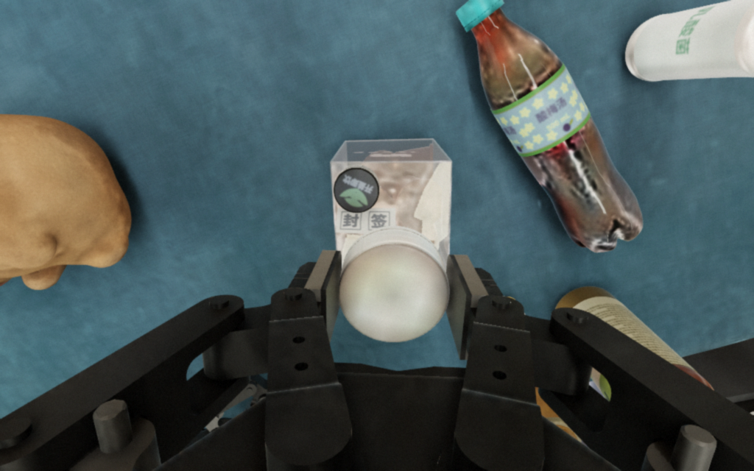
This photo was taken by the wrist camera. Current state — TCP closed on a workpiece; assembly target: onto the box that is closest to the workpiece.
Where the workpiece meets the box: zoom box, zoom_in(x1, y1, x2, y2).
zoom_in(240, 70, 550, 380)
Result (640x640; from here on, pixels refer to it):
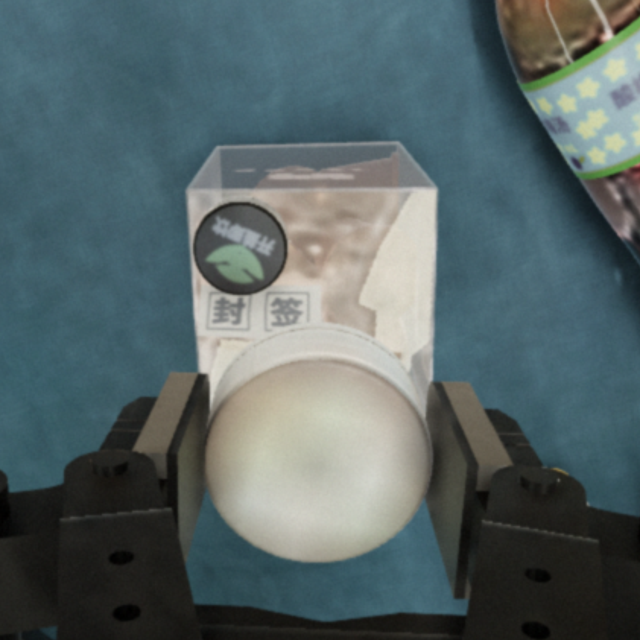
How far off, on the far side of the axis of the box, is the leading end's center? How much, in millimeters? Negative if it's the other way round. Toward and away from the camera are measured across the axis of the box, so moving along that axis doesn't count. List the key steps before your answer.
Leading end at (315, 421), box at (314, 310)
Gap along the axis ≈ 119.6 mm
Pushed straight on, it lands at (307, 262)
Its miss has a component of 48.4 px nearer to the camera
Scale that way ≈ 2.9 px/mm
Offset = 48.4 / 2.9 = 16.7 mm
Answer: -16.7
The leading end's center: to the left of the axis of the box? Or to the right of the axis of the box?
left
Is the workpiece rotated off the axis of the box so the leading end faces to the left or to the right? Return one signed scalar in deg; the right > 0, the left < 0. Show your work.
Leading end at (315, 421)
10 mm back along its center line: (316, 444)
If it were straight, that would be at (316, 445)
The difference has a component of 0.2 px to the left
At about 5.46 px/mm, that's 0.2 / 5.46 = 0.0 mm
Its back end leans asin(0.0 / 10) = 0° that way
Answer: 0
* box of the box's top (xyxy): [184, 182, 440, 424]
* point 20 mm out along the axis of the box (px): (315, 330)
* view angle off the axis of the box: 18°
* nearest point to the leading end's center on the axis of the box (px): (327, 496)
